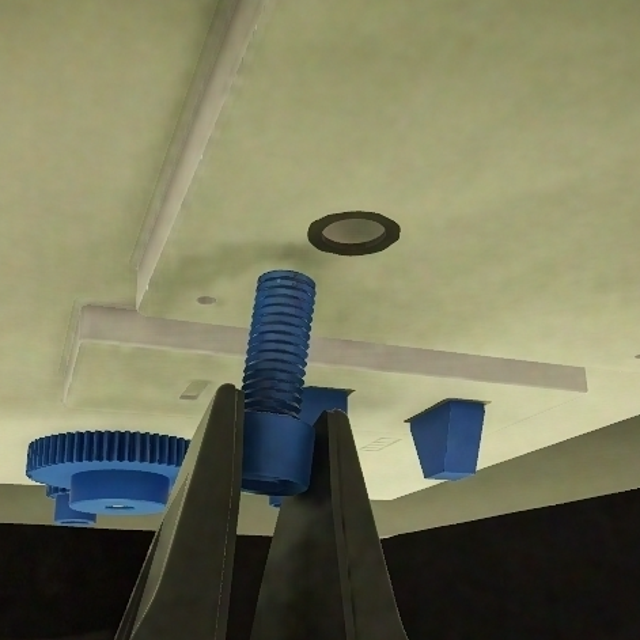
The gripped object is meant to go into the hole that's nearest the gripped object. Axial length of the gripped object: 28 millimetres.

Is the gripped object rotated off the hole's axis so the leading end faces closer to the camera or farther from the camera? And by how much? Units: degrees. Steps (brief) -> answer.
If it were straight, the gripped object would be seen about 65° from end-on
It's seen about 64° from end-on
Its rear end leans 65 - 64 = 1° closer to the camera, so its leading end points farther from the camera
=> 1 degree farther

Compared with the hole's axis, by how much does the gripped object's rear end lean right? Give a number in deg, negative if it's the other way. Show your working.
Leading end at (287, 283)
20 mm back along its center line: (269, 422)
If it were straight, that would be at (288, 424)
The difference has a component of 18.9 px left
At about 7.68 px/mm, that's 18.9 / 7.68 = 2.5 mm
Its rear end leans asin(2.5 / 20) = 7° that way, so its leading end points right
=> -7

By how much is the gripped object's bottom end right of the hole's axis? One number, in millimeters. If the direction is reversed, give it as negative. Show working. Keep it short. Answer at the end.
Leading end at (287, 283), hole at (353, 234)
Gap along the axis ≈ 6.1 mm
Pushed straight in, it lands at (286, 243)
Its miss has a component of 66.9 px left
Scale that way ≈ 7.22 px/mm
Offset = 66.9 / 7.22 = 9.3 mm
=> -9.3

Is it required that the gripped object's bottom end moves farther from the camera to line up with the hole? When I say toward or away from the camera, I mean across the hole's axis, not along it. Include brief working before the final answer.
Leading end at (287, 283), hole at (353, 234)
Gap along the axis ≈ 6.1 mm
Pushed straight in, it lands at (286, 243)
Its miss has a component of 7.0 px farther from the camera
Scale that way ≈ 3.41 px/mm
Offset = 7.0 / 3.41 = 2.1 mm
=> No
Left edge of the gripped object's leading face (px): (257, 280)
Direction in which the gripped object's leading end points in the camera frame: [0.11, -0.94, 0.31]
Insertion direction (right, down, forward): [-0.02, -0.96, 0.29]
